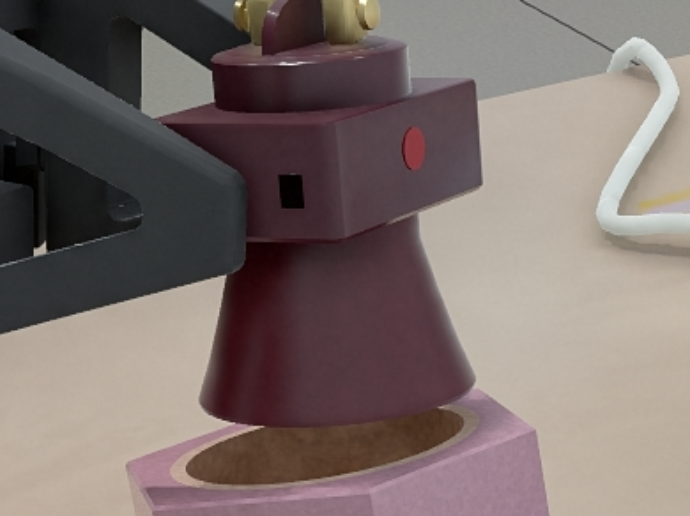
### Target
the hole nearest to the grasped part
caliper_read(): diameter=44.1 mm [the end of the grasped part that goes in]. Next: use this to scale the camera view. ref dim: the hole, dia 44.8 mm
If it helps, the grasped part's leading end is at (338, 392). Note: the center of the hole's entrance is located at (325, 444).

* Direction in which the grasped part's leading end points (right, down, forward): [0.07, 0.97, 0.25]
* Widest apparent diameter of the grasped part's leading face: 278 px
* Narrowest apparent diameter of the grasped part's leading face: 65 px
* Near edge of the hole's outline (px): (330, 476)
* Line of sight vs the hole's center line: 77°

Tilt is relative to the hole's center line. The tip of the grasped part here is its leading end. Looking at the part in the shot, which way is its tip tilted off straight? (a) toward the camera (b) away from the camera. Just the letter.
b

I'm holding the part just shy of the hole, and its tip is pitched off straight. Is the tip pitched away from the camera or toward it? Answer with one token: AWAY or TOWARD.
AWAY
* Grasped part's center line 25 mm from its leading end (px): (325, 237)

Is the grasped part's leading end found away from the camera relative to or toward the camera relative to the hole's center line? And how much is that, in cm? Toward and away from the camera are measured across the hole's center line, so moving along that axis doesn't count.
Away, 0.16 cm

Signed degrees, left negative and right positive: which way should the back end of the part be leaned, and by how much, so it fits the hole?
-5°

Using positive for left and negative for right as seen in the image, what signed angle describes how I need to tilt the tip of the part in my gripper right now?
-5°

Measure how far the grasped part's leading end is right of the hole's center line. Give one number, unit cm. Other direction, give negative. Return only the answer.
0.34

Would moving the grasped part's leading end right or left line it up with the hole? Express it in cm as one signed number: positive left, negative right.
0.34
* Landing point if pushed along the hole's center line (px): (346, 438)
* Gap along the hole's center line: 0.76 cm
